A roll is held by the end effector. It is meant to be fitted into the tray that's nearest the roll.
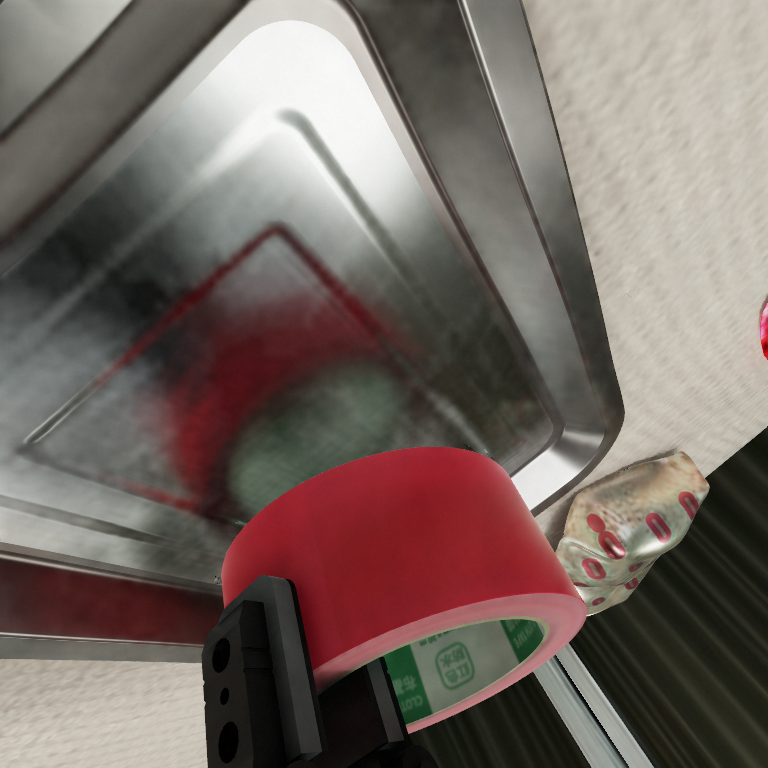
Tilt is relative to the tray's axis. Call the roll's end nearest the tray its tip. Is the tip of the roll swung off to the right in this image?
Yes.

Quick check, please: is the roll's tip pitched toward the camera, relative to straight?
No

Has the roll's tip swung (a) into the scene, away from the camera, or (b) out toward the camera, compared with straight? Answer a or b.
a

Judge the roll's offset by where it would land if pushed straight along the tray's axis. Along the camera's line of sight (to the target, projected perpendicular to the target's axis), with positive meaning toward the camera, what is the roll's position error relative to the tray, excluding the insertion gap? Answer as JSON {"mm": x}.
{"mm": -28.2}

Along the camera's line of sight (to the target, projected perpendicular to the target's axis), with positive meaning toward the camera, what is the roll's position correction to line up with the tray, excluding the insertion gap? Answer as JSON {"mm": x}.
{"mm": 28.2}

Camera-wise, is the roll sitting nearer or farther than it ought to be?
farther
